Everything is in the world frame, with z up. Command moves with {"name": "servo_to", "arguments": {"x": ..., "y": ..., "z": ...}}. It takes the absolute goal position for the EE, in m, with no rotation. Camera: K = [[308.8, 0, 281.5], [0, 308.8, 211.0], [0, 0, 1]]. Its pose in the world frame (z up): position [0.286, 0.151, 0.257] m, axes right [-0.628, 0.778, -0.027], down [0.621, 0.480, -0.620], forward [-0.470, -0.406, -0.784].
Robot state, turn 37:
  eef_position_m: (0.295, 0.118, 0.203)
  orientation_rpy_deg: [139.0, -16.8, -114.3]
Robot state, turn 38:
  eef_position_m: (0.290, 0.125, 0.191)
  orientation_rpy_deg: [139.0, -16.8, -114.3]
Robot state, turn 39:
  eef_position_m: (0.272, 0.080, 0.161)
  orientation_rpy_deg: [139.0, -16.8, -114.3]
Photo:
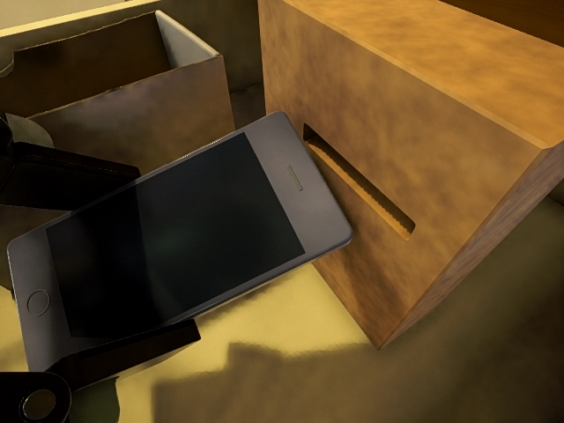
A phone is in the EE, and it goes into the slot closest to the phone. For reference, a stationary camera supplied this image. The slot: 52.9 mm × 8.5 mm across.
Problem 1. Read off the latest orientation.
[139.0, -16.8, -114.3]
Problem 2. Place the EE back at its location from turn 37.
{"name": "servo_to", "arguments": {"x": 0.295, "y": 0.118, "z": 0.203}}
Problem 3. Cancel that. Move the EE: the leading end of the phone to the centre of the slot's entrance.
{"name": "servo_to", "arguments": {"x": 0.270, "y": 0.090, "z": 0.164}}
